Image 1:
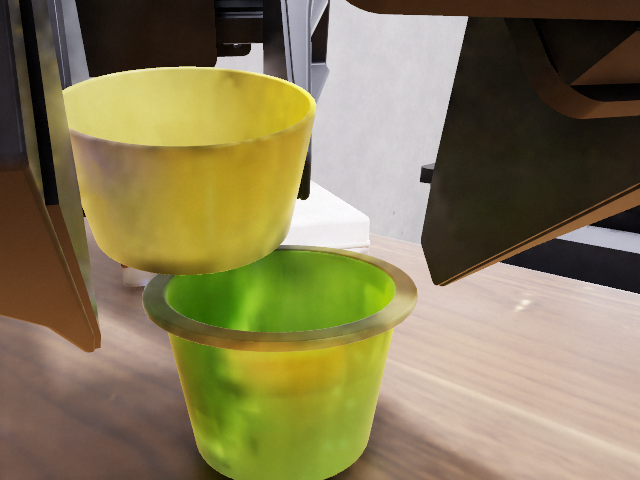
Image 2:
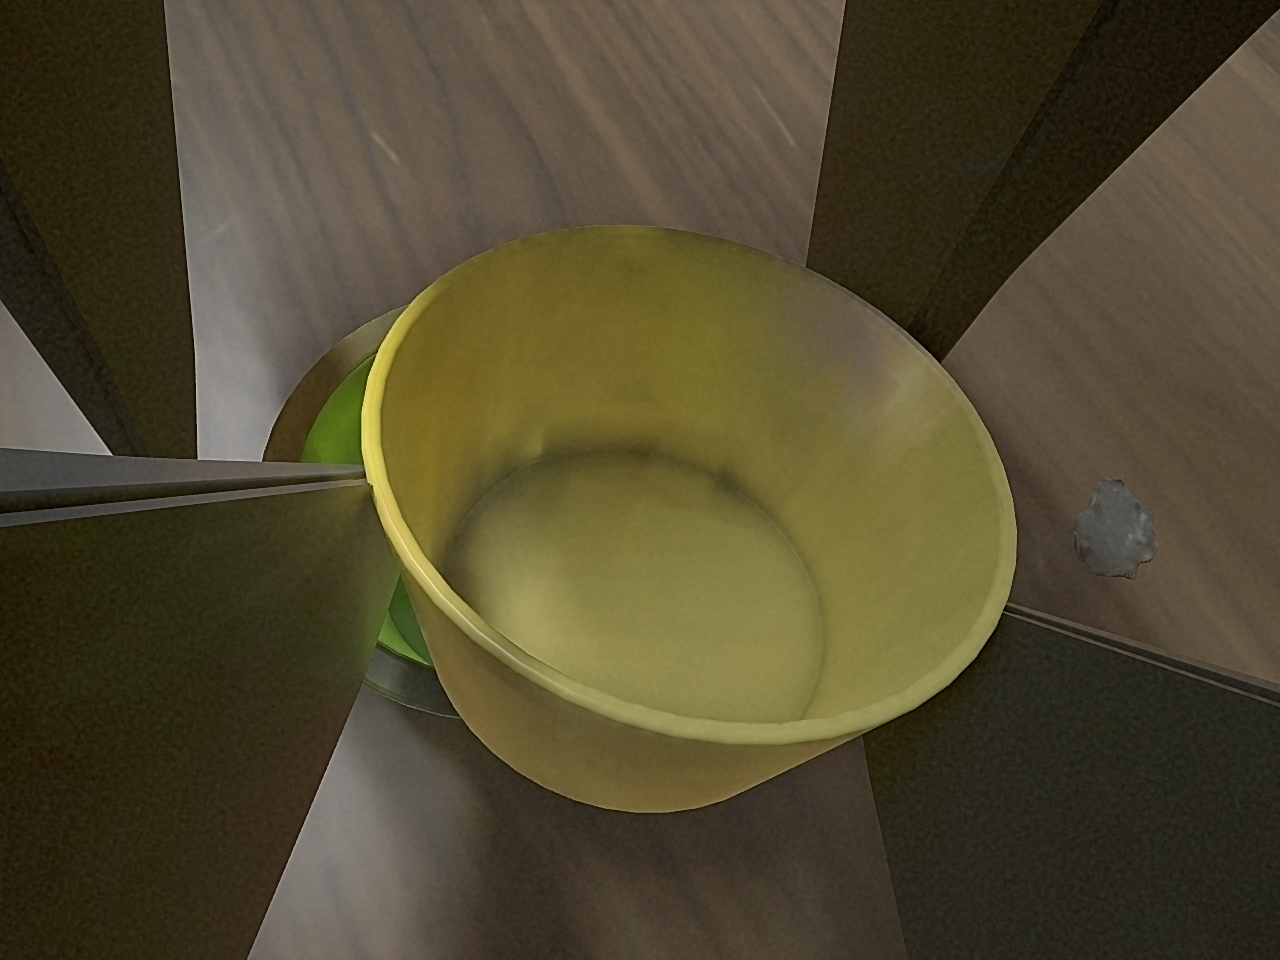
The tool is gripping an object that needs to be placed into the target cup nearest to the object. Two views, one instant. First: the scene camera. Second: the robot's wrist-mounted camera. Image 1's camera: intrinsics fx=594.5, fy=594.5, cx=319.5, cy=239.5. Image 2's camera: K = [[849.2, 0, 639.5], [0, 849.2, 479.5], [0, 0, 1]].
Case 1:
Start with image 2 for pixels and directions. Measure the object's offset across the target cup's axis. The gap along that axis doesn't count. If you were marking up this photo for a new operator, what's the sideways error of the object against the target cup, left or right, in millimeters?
Right, 17.1 mm
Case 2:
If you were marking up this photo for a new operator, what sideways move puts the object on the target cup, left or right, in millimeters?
Left, 17.1 mm
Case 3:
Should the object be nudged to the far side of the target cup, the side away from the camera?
Yes
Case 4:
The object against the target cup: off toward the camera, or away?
toward the camera
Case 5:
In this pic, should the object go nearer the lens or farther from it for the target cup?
Farther
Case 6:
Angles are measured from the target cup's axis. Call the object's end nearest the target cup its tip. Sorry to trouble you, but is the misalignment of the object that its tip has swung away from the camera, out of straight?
No
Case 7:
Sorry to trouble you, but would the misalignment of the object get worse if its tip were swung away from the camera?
No
